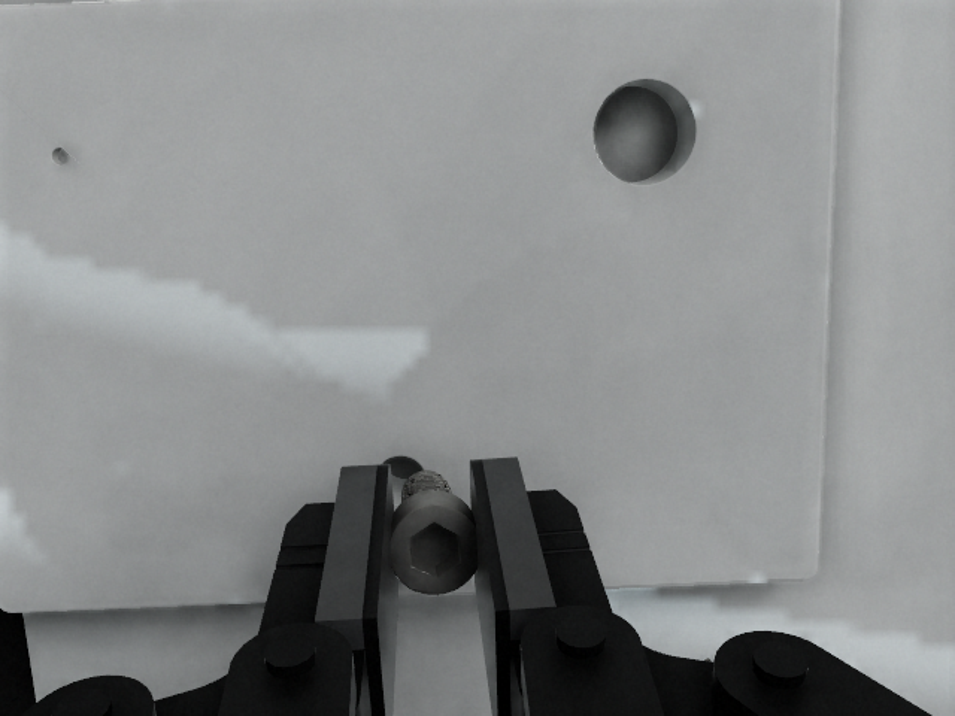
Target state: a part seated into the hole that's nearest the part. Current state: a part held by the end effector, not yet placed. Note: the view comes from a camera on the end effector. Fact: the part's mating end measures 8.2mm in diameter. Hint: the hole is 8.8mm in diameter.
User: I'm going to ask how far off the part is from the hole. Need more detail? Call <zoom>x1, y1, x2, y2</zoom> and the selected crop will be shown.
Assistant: <zoom>310, 360, 540, 590</zoom>
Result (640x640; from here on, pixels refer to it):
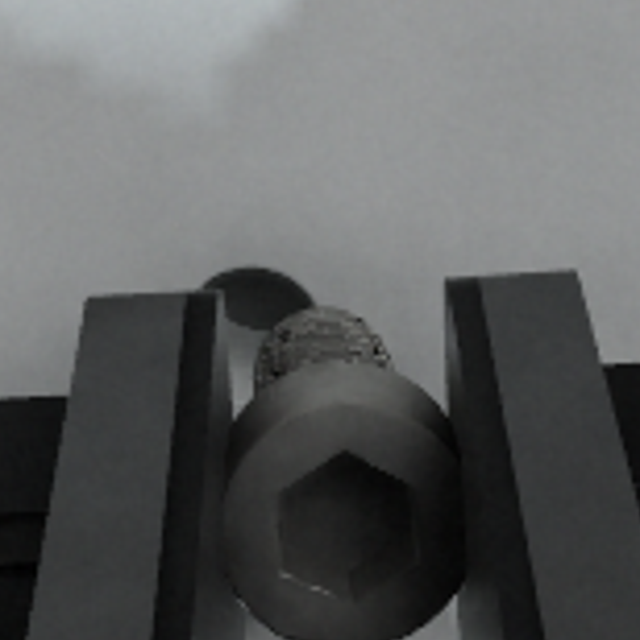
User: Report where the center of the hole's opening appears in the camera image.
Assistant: (250, 336)
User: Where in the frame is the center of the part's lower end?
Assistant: (323, 374)
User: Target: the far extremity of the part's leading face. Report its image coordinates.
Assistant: (312, 441)
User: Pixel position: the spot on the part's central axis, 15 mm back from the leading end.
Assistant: (335, 449)
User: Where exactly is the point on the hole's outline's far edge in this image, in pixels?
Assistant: (239, 402)
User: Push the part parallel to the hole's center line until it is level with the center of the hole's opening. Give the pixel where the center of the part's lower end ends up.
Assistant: (331, 309)
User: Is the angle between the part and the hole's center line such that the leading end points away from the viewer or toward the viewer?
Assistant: Away
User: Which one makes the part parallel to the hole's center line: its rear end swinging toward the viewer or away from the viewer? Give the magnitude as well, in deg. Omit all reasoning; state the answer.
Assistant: 6° away
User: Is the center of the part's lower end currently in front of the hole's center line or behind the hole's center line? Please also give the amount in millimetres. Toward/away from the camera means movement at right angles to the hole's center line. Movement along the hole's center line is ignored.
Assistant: 3 mm in front
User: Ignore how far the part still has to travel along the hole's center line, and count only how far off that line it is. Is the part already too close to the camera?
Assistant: Yes
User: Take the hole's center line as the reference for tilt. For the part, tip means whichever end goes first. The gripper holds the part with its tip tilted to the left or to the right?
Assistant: The tip is tilted to the left.
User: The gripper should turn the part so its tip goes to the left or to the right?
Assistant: So the tip goes to the right.
